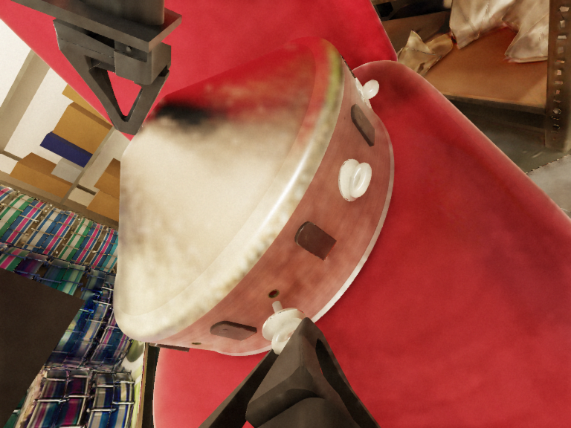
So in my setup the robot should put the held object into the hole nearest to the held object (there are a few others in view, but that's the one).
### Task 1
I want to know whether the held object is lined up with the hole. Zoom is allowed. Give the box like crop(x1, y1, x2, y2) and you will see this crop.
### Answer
crop(230, 270, 330, 370)
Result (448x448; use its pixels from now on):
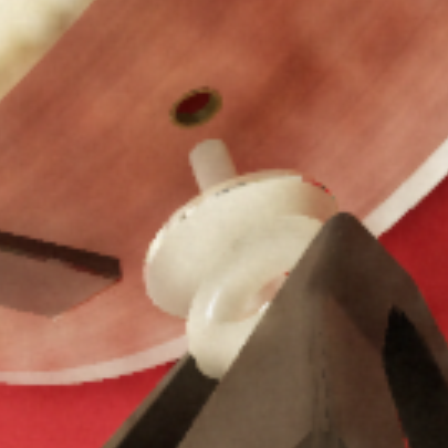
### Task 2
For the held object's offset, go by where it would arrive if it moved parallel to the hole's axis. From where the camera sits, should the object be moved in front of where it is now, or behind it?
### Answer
in front
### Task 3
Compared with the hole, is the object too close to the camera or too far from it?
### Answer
Too far
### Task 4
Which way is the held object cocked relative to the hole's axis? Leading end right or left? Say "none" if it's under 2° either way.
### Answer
none
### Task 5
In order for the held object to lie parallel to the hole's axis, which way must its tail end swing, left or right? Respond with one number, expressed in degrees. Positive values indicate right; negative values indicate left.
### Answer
1
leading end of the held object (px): [208, 153]
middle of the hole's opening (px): [196, 109]
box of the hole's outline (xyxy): [175, 93, 217, 125]
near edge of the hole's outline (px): [191, 96]
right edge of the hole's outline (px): [216, 100]
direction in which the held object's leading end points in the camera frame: [-0.33, -0.47, 0.82]
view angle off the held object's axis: 52°
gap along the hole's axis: 2.8 mm
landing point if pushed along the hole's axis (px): [201, 137]
